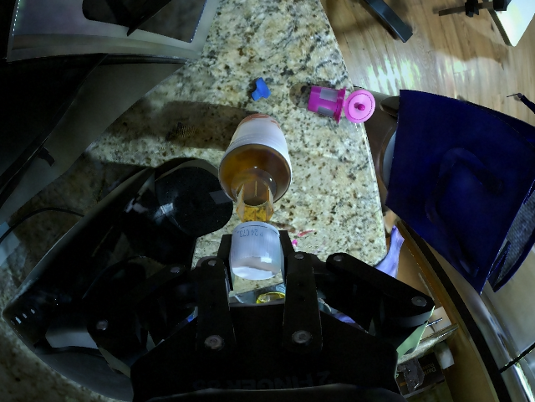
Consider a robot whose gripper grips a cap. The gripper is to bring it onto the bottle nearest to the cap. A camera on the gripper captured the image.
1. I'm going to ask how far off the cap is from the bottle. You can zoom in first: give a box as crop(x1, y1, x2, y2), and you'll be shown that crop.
crop(180, 170, 300, 290)
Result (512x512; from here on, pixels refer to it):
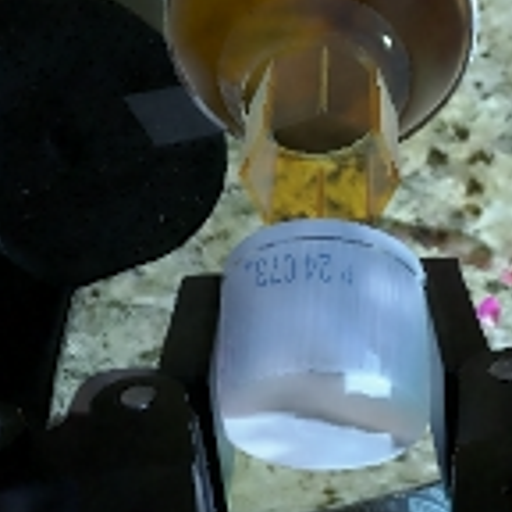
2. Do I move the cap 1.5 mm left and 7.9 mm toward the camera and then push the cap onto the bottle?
Not yet. Swing the cap's tail end 15° toward the camera, pivoting on its leading end. Then make that move, and slide it straight on.
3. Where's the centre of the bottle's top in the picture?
[319, 178]
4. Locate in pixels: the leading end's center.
[323, 281]
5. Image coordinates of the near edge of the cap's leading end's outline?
[327, 217]
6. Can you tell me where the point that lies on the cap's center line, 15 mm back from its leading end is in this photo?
[321, 368]
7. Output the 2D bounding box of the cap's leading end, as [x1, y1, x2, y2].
[223, 217, 424, 336]
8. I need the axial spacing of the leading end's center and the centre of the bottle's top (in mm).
15.9
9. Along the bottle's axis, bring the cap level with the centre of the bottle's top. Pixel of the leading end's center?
[326, 219]
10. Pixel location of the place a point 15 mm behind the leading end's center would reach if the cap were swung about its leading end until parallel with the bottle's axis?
[320, 350]
